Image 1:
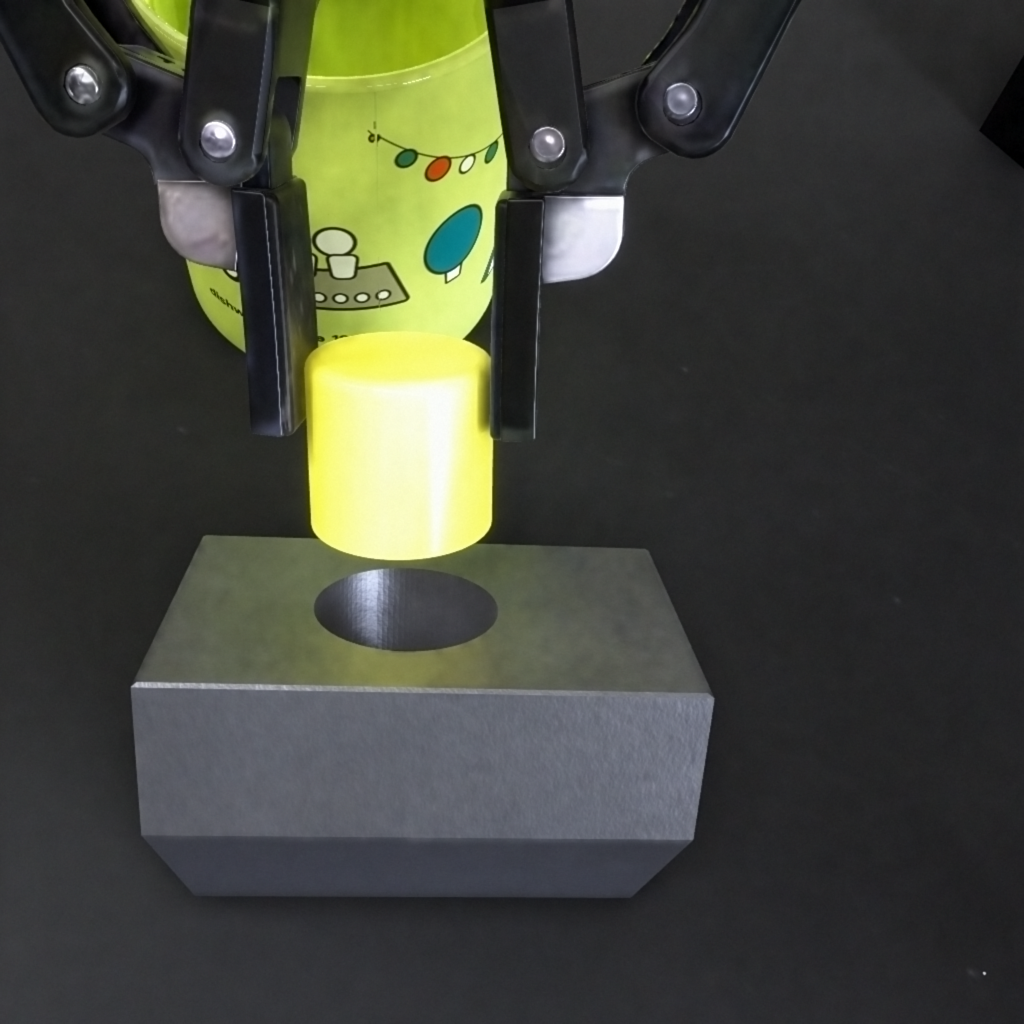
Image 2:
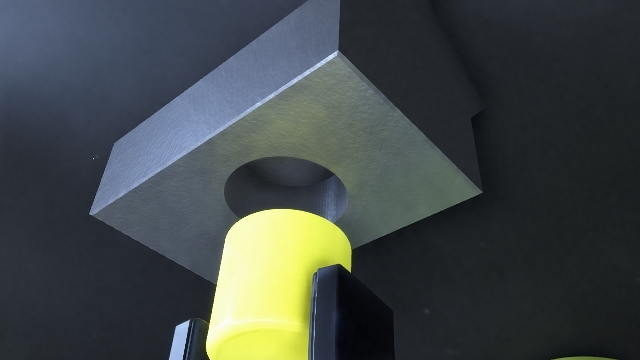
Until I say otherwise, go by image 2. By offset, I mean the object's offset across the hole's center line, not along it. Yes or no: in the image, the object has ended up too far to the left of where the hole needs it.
No
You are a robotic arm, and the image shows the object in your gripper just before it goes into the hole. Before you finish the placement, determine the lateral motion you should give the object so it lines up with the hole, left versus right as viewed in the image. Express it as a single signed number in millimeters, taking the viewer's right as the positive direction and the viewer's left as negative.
-1.8 mm
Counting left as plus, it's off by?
-1.8 mm
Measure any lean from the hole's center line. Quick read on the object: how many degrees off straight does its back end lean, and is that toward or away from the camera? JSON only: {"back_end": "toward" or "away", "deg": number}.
{"back_end": "toward", "deg": 4}
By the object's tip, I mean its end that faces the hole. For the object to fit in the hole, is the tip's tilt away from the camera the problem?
Yes
